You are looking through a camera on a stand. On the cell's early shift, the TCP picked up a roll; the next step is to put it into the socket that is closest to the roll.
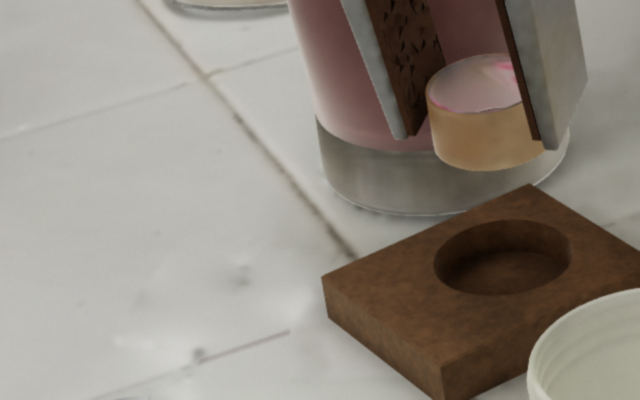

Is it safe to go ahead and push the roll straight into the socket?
No. Swing the roll's tail end 3° to the far side, pivoting on its leading end. Shift the roll 2 mm left and 4 mm to the near side. Then push it straight in.
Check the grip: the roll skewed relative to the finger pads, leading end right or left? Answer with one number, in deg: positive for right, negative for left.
0
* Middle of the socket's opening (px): (504, 256)
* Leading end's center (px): (495, 137)
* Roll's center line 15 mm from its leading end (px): (487, 87)
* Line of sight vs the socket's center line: 59°
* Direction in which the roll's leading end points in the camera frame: [0.18, 0.83, 0.53]
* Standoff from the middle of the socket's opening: 33 mm
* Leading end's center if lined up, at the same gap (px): (489, 145)
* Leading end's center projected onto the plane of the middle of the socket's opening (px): (510, 248)
